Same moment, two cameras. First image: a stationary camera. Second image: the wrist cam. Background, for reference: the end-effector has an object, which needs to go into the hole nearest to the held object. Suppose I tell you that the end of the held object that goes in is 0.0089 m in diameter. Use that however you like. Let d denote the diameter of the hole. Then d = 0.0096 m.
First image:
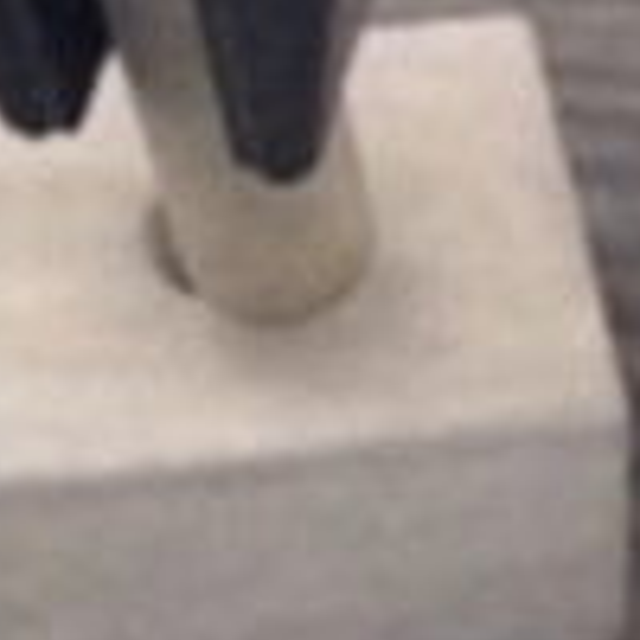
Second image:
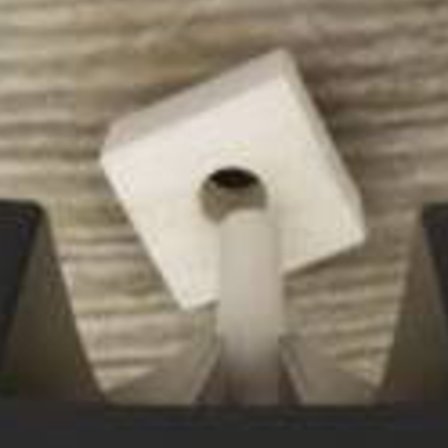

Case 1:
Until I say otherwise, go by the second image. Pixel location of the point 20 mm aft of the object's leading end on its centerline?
[249, 333]
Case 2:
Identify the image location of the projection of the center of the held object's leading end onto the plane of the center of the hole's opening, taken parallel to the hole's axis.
[250, 220]
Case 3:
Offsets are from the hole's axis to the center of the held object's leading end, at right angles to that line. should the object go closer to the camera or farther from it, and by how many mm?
closer to the camera, 3 mm
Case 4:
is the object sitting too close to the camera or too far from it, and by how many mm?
too far from the camera, 3 mm
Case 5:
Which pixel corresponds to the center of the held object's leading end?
[250, 227]
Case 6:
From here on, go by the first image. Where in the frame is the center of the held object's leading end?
[281, 245]
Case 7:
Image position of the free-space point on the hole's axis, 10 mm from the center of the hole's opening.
[250, 58]
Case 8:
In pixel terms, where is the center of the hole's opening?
[254, 227]
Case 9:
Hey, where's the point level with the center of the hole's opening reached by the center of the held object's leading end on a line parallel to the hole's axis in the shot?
[282, 286]
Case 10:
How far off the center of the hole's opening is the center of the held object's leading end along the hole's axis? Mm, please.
2 mm
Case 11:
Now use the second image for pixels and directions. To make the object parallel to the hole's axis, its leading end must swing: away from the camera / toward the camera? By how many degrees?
21° away
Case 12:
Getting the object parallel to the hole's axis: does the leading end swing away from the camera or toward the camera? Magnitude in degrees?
21° away
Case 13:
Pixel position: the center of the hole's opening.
[233, 199]
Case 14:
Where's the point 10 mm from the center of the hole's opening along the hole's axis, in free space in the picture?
[231, 227]
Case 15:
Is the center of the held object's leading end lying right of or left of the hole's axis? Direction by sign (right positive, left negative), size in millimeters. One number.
3
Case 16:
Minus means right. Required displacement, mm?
3 mm
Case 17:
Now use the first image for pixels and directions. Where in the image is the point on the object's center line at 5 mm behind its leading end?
[266, 192]
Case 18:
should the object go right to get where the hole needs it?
no
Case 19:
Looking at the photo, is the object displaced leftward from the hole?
No
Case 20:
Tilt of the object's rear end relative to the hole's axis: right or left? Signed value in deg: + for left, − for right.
7
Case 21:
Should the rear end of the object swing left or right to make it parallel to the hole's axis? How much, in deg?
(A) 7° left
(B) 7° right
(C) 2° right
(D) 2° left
B
